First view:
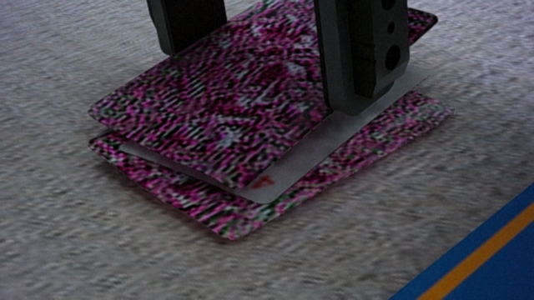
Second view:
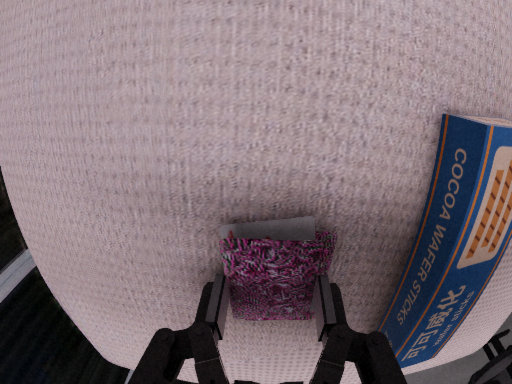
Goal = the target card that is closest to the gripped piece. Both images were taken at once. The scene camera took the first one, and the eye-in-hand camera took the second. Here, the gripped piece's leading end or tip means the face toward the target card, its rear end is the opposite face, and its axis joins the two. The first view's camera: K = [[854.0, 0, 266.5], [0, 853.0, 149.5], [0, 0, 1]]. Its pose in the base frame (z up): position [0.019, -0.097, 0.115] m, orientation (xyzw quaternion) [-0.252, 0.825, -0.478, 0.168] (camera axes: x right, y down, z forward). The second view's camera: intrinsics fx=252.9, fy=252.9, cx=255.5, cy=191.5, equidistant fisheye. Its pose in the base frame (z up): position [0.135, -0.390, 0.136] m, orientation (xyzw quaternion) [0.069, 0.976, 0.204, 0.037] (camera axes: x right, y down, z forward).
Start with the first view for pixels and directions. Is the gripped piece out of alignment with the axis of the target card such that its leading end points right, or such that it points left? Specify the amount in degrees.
right, 6.1°

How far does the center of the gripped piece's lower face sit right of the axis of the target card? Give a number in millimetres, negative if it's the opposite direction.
-0.5

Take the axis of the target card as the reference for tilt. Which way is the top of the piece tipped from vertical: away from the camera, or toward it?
toward
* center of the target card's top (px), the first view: (273, 101)
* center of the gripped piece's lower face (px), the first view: (270, 72)
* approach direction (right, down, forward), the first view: [0.04, 0.87, 0.49]
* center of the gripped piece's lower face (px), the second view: (272, 285)
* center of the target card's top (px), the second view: (273, 276)
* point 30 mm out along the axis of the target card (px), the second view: (273, 310)
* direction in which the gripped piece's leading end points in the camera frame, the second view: [0.02, -0.56, 0.83]
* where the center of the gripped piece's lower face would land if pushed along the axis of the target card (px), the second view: (272, 276)
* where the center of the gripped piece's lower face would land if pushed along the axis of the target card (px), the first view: (271, 100)

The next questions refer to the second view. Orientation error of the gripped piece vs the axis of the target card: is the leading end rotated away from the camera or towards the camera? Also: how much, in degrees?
towards, 10.4°

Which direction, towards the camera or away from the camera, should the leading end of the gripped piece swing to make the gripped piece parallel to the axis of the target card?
away
